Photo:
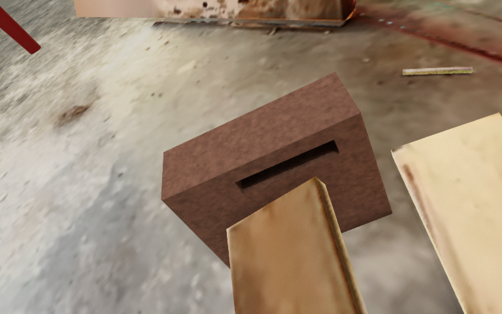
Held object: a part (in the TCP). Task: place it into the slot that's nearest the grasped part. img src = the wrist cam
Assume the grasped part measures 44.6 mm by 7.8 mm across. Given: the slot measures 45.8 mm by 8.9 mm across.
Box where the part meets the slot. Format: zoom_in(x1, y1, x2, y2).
zoom_in(120, 54, 380, 314)
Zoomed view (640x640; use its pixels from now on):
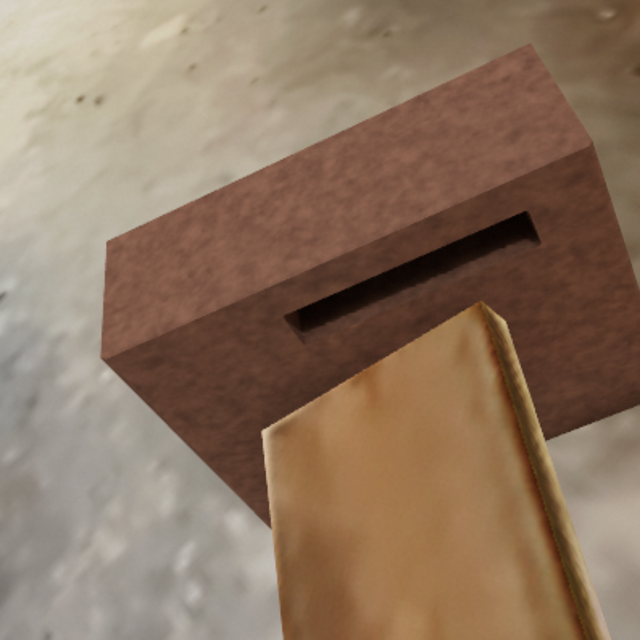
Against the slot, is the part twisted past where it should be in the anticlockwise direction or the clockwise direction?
anticlockwise
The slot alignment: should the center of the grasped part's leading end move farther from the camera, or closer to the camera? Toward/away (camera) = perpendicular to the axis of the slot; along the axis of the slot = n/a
closer
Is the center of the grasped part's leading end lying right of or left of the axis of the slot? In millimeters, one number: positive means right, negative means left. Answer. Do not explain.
-10
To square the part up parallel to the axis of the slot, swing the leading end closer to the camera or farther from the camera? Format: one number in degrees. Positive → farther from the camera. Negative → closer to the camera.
2
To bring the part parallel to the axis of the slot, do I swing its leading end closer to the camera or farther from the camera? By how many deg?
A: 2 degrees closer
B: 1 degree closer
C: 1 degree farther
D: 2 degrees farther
D
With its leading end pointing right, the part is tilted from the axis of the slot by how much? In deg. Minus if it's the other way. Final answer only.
2
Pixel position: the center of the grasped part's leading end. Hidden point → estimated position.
(377, 376)
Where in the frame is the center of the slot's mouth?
(411, 280)
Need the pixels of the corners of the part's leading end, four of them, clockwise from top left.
(260, 430), (477, 294), (505, 317), (290, 447)
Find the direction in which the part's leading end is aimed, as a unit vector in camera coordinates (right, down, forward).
[-0.12, -0.69, 0.71]
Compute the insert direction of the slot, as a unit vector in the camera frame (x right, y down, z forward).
[-0.14, -0.65, 0.74]
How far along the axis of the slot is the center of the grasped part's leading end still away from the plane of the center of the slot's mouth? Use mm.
17 mm
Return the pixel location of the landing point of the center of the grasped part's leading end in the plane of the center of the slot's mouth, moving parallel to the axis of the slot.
(359, 301)
